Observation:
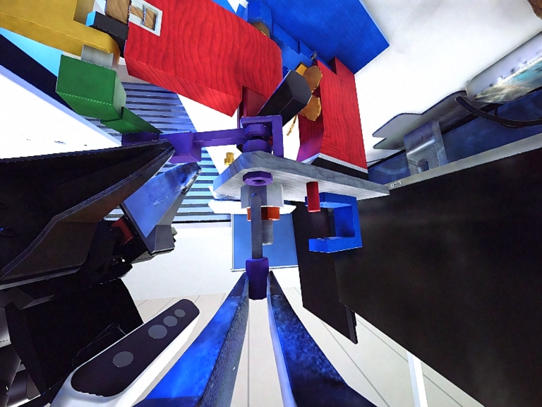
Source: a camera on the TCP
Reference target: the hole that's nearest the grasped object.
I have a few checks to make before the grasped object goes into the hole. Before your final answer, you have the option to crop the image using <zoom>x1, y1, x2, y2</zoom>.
<zoom>210, 160, 310, 260</zoom>
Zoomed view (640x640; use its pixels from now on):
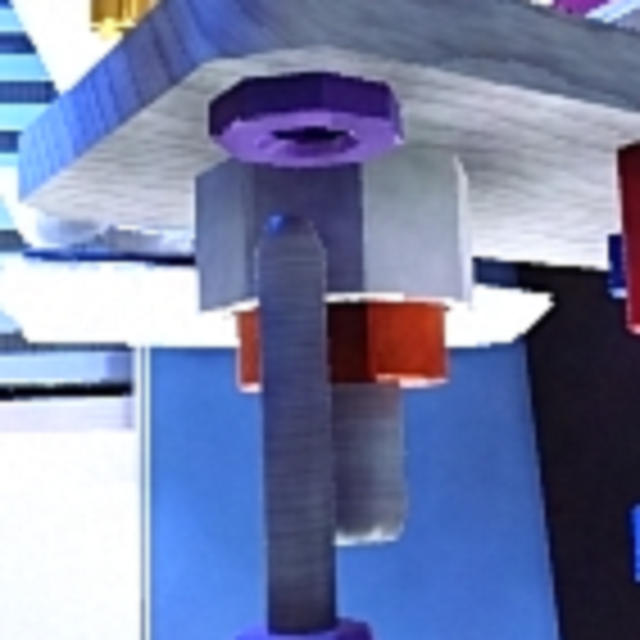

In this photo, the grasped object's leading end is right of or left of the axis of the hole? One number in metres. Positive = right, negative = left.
-0.002

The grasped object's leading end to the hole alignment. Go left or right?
Right

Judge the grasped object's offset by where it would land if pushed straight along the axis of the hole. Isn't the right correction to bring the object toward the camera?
Yes

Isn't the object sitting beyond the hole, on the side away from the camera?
Yes

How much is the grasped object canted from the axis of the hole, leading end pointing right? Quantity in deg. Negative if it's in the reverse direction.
-1

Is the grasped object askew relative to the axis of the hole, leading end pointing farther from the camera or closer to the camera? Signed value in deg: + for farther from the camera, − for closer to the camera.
0

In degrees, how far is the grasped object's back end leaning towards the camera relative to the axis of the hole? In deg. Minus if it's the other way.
0
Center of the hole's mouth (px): [307, 142]
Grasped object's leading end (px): [288, 216]
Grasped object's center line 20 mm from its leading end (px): [295, 410]
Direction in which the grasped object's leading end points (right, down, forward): [-0.05, -0.99, 0.15]
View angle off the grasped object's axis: 78°
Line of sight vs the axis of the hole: 73°

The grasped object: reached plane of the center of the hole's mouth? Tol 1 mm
No
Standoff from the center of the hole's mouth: 0.007 m
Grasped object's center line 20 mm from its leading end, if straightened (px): [293, 410]
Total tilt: 1°
